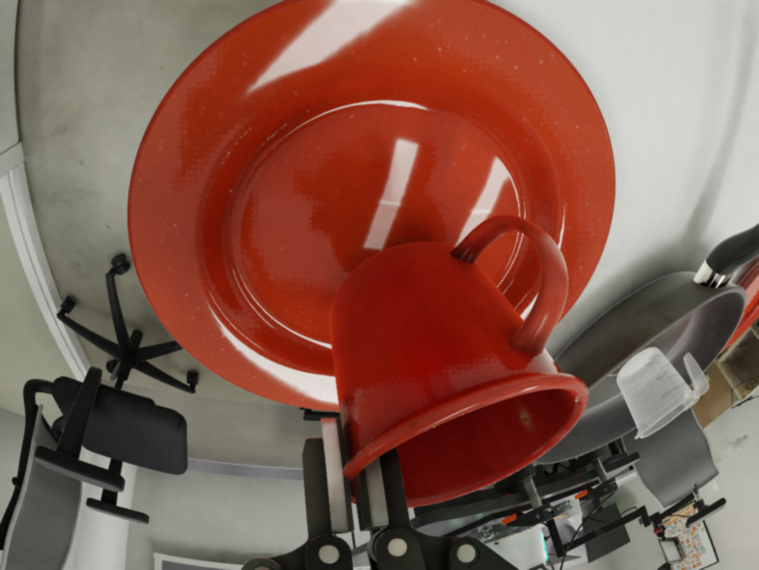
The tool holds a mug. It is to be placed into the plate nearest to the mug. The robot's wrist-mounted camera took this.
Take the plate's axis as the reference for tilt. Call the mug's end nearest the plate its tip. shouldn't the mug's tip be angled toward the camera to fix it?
yes

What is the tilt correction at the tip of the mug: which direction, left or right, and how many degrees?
Right, 5°

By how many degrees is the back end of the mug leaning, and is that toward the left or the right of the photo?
5°, toward the right.

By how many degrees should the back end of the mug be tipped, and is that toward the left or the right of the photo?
5°, toward the left.

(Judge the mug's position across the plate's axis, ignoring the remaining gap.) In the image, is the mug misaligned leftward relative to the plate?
No

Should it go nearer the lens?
Yes

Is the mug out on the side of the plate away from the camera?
Yes

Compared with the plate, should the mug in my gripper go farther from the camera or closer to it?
It should go closer to the camera.
